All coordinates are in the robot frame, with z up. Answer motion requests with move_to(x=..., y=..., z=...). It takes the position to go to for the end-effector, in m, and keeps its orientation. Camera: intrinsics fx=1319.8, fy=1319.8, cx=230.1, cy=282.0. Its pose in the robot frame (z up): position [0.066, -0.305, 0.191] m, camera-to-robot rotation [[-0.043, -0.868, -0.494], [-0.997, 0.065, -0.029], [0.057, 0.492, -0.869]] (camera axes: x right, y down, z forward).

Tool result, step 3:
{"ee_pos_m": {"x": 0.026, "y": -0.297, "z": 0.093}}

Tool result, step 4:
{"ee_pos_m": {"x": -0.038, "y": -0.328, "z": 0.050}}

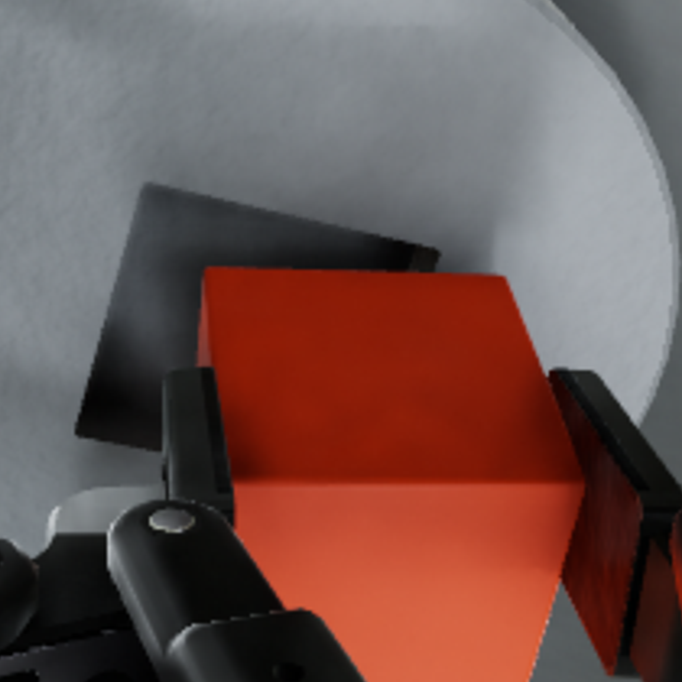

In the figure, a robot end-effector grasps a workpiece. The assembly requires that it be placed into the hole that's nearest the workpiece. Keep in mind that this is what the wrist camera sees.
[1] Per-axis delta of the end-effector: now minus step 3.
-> {"x": -0.064, "y": -0.031, "z": -0.043}
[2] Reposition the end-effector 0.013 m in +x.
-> move_to(x=-0.025, y=-0.328, z=0.050)
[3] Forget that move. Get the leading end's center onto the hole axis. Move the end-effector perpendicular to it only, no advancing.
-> move_to(x=-0.033, y=-0.315, z=0.050)
